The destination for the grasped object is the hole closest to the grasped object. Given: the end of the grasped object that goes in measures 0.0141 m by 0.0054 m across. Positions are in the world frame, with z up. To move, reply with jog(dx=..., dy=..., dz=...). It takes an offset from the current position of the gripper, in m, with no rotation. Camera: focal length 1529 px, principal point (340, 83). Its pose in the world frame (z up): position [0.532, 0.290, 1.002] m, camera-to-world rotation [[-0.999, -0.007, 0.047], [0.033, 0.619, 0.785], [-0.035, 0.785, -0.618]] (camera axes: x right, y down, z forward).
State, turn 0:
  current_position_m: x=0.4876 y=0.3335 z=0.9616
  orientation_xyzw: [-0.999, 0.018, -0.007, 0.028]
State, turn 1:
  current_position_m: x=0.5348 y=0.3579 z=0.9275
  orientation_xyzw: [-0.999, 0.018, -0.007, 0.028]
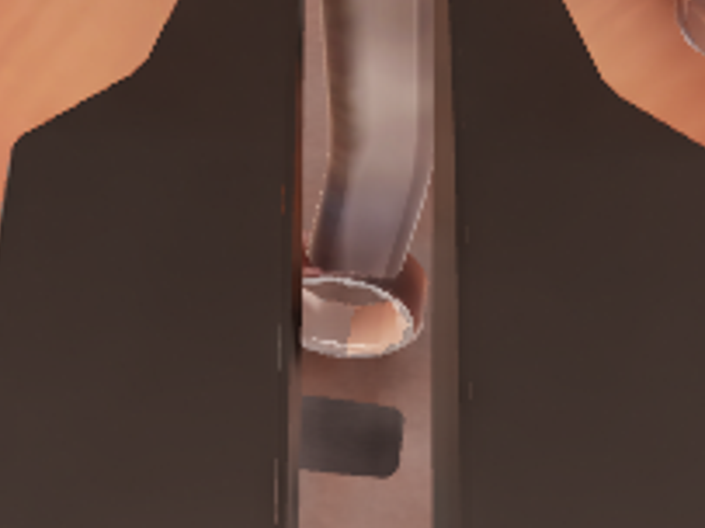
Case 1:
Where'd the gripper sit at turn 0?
x=0.4876 y=0.3335 z=0.9616
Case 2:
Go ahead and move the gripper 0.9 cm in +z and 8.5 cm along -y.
jog(dx=0.0000, dy=-0.0850, dz=0.0090)
